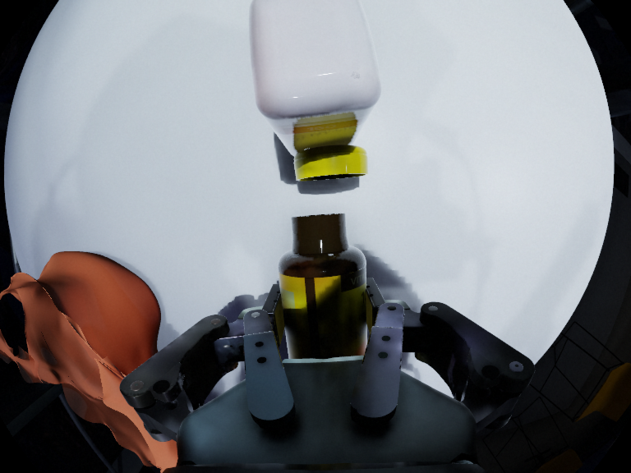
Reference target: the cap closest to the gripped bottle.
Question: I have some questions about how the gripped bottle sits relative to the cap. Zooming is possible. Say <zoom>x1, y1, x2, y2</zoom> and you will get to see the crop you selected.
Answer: <zoom>210, 140, 460, 390</zoom>
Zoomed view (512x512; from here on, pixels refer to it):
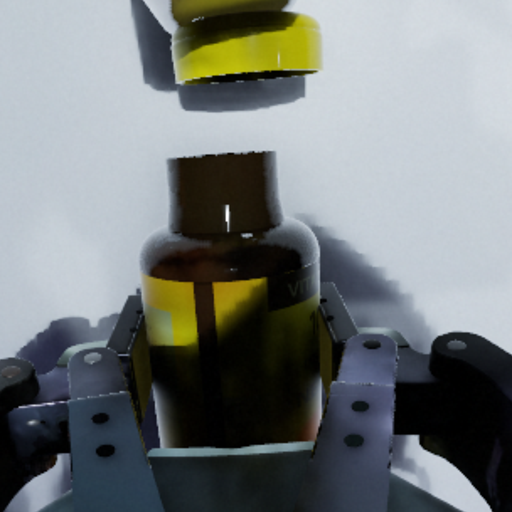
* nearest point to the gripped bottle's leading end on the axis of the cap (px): [256, 151]
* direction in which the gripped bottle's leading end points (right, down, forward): [-0.07, -0.99, -0.10]
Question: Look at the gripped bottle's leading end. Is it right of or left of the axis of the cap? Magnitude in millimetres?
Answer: 9.7 mm left
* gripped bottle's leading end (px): [220, 154]
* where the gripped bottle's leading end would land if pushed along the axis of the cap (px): [214, 79]
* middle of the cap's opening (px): [250, 76]
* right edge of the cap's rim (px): [318, 72]
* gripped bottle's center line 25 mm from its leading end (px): [227, 244]
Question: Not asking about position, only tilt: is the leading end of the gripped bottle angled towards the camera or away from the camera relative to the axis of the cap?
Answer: away
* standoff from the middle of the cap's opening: 20.2 mm
